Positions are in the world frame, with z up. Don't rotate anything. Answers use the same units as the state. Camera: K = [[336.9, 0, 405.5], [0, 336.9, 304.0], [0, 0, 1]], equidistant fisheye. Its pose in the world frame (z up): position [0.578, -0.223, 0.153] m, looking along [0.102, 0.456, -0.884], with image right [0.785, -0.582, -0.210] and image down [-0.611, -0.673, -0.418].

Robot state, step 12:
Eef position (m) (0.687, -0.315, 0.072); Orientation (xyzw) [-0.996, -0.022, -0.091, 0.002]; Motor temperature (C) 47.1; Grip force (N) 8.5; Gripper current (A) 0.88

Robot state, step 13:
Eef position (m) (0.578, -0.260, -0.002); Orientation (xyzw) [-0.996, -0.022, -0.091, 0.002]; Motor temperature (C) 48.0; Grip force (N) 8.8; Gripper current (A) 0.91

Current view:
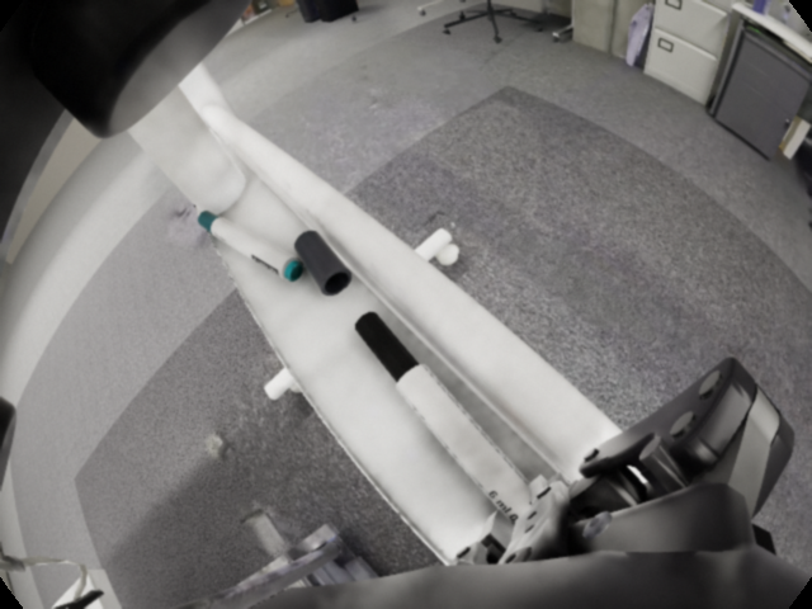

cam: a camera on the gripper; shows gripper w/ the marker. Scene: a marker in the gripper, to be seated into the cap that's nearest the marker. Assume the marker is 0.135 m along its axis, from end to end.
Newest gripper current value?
0.91 A
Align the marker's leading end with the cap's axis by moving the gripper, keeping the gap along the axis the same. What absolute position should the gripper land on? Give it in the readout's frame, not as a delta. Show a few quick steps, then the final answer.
Now at (0.578, -0.260, -0.002)
Move by (0.000, 0.000, 0.002)
x: 0.578 + 0.000 = 0.578
y: -0.260 + 0.000 = -0.260
z: -0.002 + 0.002 = 0.000
Final answer: (0.578, -0.260, 0.000)
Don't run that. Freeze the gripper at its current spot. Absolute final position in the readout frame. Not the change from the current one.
(0.578, -0.260, -0.002)
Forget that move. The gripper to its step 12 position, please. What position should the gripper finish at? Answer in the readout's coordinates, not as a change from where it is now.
(0.687, -0.315, 0.072)
